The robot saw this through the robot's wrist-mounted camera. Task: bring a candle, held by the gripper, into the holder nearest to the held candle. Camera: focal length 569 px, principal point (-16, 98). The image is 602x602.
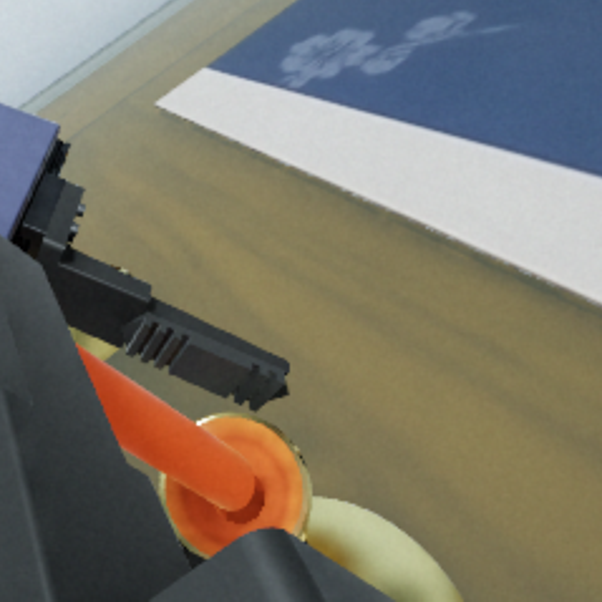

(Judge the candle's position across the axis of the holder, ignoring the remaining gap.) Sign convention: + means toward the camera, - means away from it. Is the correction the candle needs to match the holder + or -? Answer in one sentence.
The correction is -.

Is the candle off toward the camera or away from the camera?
toward the camera

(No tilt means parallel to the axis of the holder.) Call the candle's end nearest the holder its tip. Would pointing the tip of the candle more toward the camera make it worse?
No

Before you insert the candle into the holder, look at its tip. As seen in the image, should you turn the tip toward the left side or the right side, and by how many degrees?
The left side, 15 degrees

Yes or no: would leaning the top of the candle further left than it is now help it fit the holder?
no

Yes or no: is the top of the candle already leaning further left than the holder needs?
yes
